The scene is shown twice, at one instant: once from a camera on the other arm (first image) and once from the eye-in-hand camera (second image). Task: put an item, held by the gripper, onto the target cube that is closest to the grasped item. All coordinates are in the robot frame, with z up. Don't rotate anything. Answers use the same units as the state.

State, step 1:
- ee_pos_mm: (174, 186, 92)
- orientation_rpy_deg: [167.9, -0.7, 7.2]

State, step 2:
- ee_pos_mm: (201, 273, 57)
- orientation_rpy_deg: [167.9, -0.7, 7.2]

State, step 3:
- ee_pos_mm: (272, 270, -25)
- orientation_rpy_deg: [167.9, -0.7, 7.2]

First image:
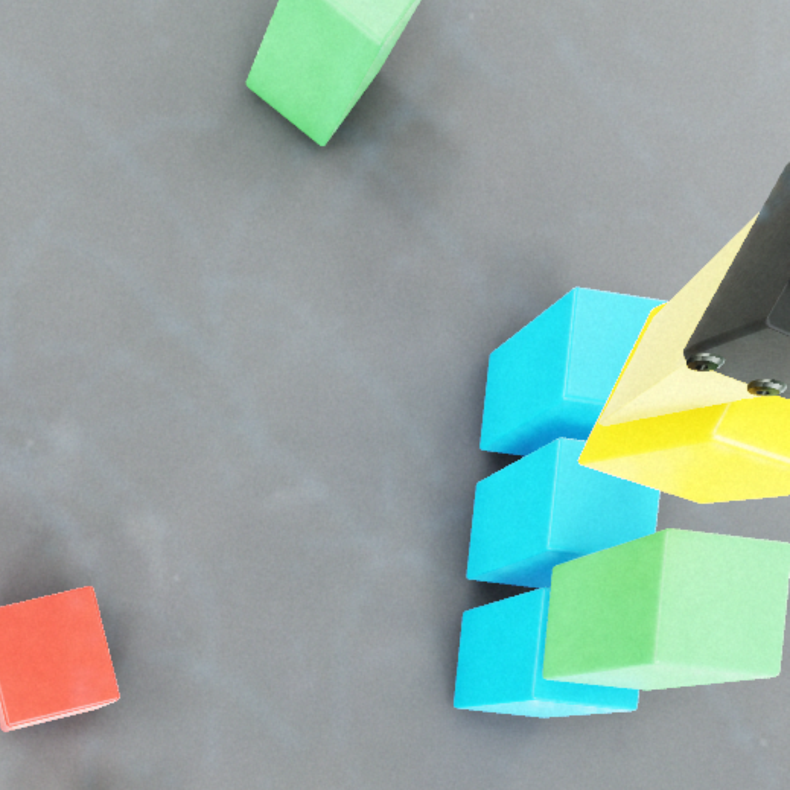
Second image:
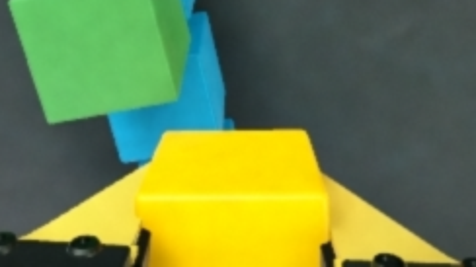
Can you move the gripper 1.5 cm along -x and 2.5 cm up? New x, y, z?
(257, 270, 0)
